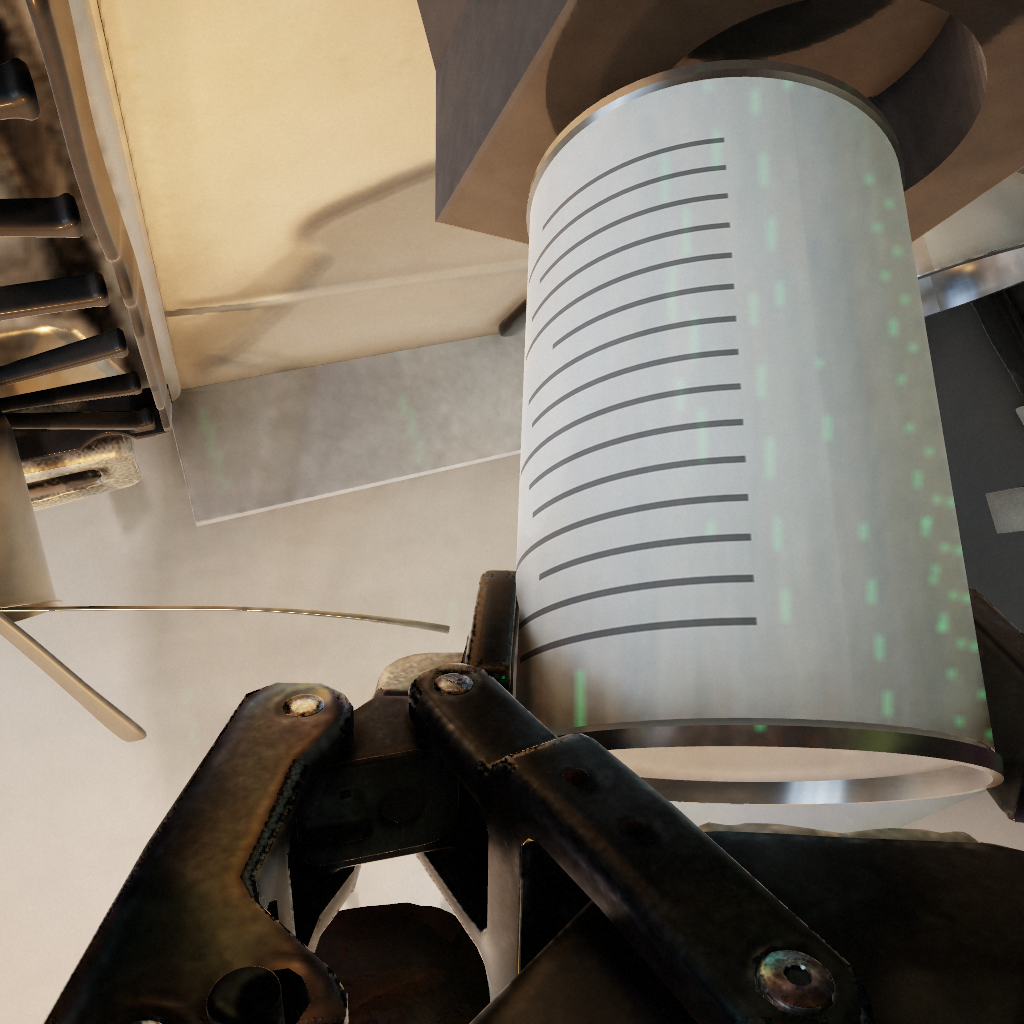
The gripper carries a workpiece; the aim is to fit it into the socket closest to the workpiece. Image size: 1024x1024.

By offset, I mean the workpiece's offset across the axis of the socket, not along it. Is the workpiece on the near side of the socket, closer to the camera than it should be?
Yes
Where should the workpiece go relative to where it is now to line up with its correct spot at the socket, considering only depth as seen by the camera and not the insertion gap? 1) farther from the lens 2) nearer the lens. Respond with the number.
1
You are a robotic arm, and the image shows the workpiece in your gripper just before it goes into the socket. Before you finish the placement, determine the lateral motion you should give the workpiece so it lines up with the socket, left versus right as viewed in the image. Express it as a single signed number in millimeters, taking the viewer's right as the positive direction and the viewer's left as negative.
+20 mm
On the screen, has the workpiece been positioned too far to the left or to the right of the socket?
It has been positioned too far to the left.
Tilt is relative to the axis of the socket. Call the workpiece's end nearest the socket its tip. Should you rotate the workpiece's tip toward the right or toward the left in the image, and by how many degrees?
Toward the left, 2°
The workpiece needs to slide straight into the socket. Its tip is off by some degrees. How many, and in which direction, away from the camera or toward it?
6 degrees, away from the camera.
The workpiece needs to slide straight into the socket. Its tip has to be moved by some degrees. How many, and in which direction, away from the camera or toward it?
6 degrees, toward the camera.
